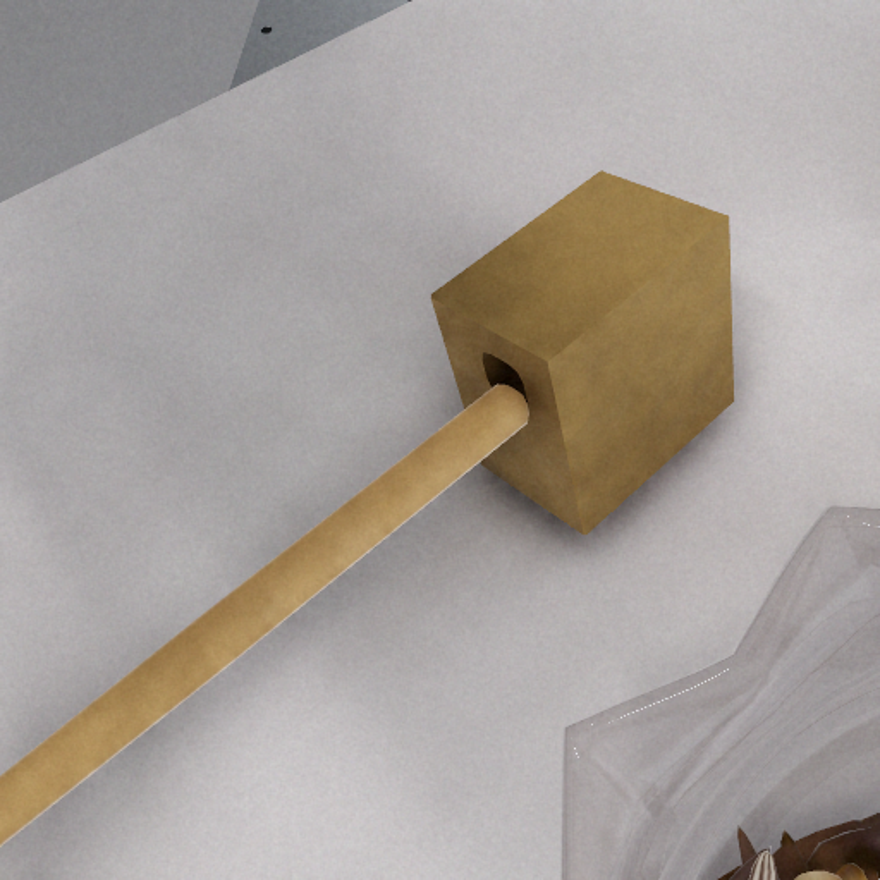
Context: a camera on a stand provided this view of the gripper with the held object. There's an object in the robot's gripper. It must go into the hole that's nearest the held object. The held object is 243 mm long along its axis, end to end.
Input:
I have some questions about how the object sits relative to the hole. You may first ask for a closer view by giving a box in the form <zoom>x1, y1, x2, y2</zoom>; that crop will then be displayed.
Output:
<zoom>400, 270, 620, 490</zoom>
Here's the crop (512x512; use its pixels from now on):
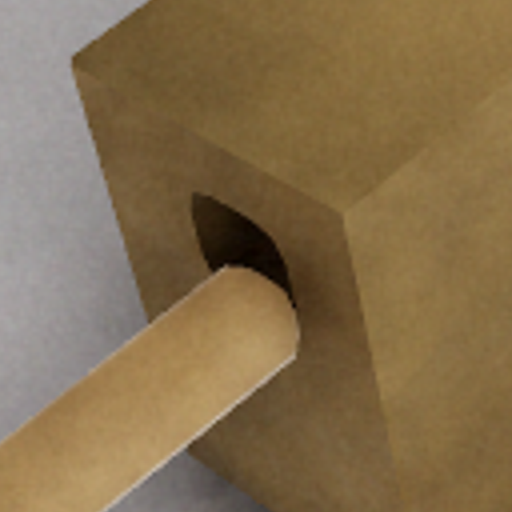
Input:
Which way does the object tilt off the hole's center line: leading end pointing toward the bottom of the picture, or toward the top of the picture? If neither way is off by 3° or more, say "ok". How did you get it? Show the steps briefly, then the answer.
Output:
Leading end at (269, 304)
20 mm back along its center line: (59, 471)
If it were straight, that would be at (60, 473)
The difference has a component of 2.2 px toward the top of the picture
At about 14.71 px/mm, that's 2.2 / 14.71 = 0.1 mm
Its rear end leans asin(0.1 / 20) = 0° that way
So: ok
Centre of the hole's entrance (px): (242, 259)
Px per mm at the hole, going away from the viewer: 5.7
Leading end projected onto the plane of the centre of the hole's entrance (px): (291, 286)
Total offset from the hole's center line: 5.1 mm
